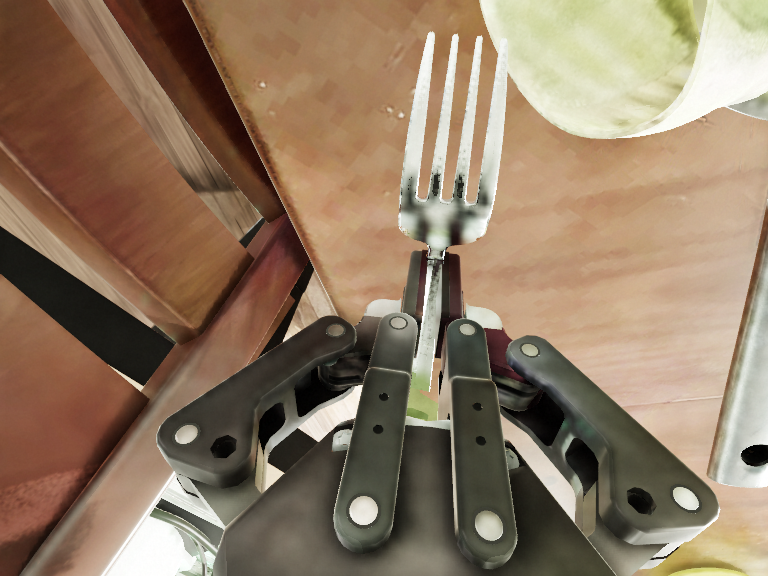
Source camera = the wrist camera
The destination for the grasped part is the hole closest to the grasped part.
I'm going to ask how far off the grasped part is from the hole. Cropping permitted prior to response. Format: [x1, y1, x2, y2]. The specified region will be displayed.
[320, 300, 510, 490]
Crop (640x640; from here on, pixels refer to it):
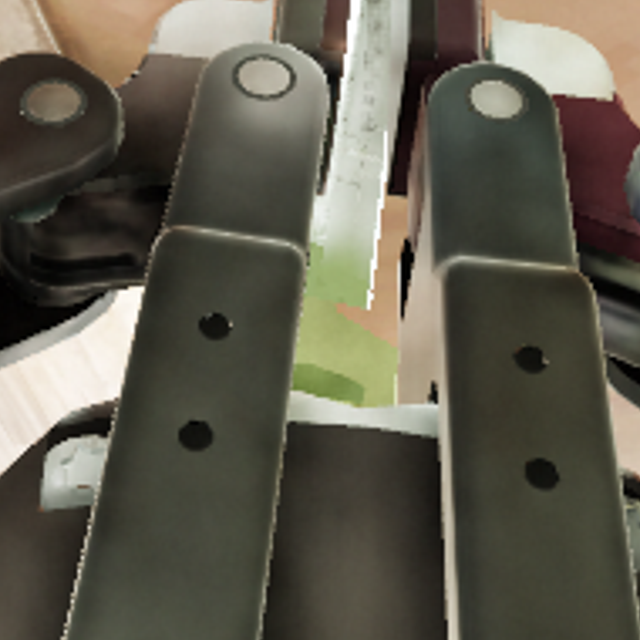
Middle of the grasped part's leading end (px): [316, 296]
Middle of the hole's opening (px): [304, 378]
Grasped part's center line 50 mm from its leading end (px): [339, 148]
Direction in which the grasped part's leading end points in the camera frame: [-0.01, 0.60, 0.80]
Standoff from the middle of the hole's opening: 22.5 mm
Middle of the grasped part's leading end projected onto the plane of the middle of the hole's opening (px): [305, 378]
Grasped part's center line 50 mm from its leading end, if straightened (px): [345, 78]
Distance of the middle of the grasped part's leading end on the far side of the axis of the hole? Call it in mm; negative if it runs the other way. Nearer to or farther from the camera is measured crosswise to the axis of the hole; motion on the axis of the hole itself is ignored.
0.1
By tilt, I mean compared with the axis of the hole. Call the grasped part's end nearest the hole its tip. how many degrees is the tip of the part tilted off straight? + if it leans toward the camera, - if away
-15°
